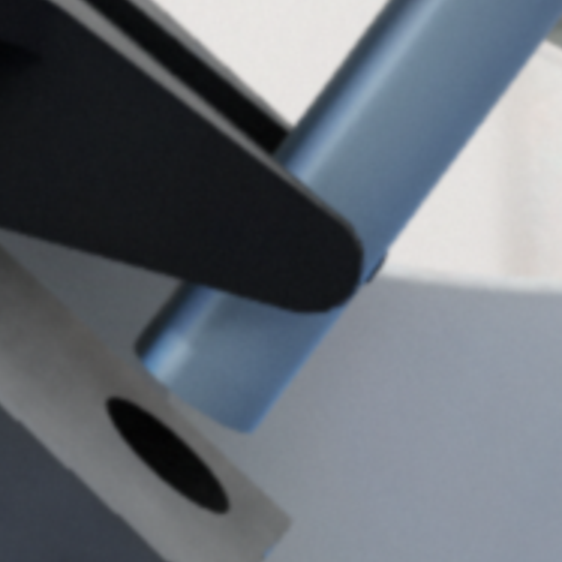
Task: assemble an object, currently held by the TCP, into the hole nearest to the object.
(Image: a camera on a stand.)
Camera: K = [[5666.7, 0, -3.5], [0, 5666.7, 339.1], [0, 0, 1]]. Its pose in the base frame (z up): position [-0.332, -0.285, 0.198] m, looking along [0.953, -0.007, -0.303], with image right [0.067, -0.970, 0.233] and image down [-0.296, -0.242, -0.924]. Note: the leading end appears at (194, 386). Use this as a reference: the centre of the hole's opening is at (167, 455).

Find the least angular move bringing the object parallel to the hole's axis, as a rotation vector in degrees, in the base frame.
[6, -2, -1]
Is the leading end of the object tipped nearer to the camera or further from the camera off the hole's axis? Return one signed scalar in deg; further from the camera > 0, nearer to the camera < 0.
-1
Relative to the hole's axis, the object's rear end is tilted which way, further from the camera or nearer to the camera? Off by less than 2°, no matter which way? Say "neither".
neither
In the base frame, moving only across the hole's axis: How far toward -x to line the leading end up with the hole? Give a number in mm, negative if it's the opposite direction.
0.4
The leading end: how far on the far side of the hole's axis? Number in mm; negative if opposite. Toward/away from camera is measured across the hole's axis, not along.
0.0
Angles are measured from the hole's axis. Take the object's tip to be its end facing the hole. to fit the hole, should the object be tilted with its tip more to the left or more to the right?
left
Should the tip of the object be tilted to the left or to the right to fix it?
The tip should be tilted to the left.
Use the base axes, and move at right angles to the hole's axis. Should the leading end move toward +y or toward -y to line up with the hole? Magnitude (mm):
1.9 mm -y
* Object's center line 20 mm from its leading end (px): (344, 183)
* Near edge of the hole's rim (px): (153, 471)
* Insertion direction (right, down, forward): [-0.65, 0.71, 0.27]
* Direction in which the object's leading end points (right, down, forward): [-0.57, 0.78, 0.25]
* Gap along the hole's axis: 5.5 mm
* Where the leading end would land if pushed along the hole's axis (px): (147, 436)
